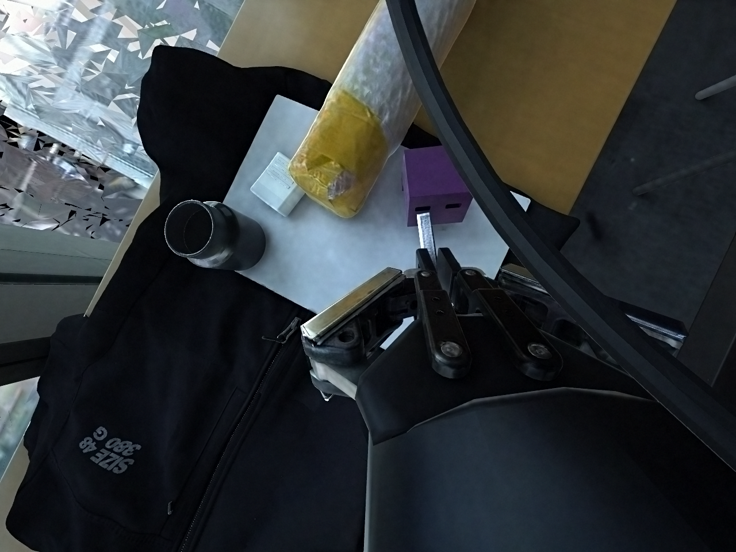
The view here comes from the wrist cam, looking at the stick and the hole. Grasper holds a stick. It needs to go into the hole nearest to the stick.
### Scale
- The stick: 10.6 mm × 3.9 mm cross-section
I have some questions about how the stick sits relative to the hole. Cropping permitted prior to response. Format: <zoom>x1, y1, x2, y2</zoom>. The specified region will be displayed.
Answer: <zoom>370, 180, 470, 280</zoom>
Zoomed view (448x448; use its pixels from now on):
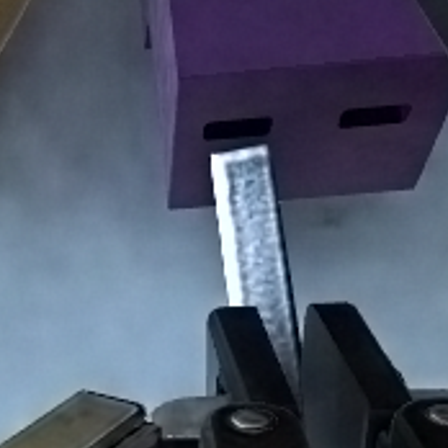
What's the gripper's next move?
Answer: Roll the stick 11 deg clockwise, as seen from its back end. Then slide it straight in.
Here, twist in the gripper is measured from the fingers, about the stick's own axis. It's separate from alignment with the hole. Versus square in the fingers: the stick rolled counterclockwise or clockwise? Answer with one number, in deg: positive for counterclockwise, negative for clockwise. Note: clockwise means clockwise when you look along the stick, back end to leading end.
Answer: 12
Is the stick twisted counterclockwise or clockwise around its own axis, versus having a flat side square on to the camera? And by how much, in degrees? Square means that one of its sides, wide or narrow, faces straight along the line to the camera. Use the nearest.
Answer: 0 deg
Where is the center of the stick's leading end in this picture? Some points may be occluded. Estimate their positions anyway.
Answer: (239, 152)
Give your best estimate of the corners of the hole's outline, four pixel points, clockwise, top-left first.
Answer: (204, 122), (273, 116), (269, 135), (202, 141)
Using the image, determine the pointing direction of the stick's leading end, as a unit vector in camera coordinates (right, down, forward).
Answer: [-0.02, -0.92, 0.38]
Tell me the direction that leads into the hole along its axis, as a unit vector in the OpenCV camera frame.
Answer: [-0.03, -0.93, 0.37]
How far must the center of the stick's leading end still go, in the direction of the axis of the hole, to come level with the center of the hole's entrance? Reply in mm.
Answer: 5.1 mm
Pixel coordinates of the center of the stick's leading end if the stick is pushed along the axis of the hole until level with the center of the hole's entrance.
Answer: (236, 128)
